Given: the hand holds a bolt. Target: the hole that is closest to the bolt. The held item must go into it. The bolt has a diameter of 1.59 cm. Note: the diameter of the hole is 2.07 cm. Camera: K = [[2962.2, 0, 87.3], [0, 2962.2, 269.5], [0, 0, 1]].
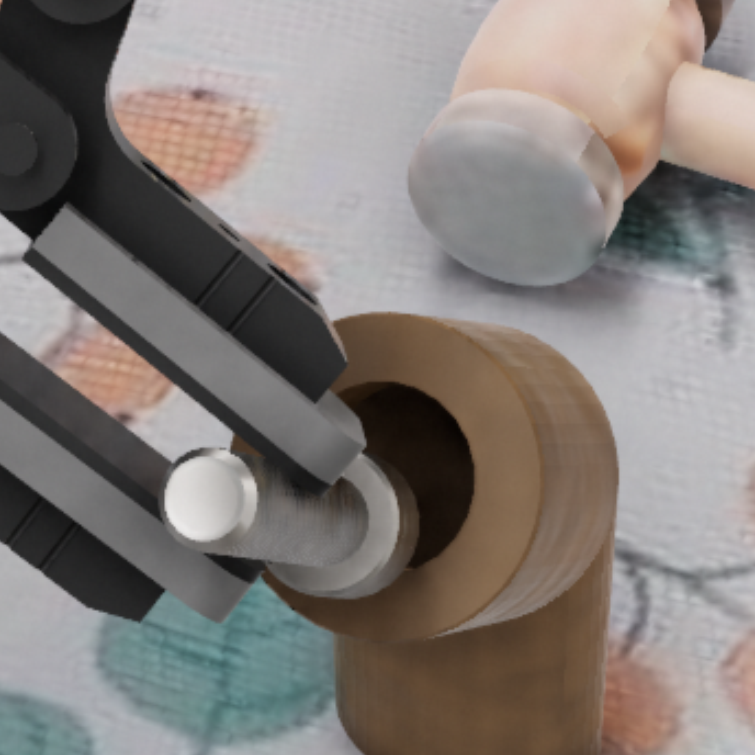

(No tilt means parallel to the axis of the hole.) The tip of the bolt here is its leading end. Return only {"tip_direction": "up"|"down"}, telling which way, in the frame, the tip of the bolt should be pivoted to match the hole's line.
{"tip_direction": "up"}

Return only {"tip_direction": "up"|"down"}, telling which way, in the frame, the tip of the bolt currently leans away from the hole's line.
{"tip_direction": "down"}

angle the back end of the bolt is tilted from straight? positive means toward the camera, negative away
+3°

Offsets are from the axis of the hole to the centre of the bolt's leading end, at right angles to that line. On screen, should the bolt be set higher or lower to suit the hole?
higher

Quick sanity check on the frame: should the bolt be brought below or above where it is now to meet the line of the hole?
Above

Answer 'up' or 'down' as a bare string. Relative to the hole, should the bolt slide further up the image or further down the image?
up

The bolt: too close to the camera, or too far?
Too far

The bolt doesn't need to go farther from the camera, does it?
No, it doesn't.

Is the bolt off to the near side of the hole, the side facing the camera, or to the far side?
far
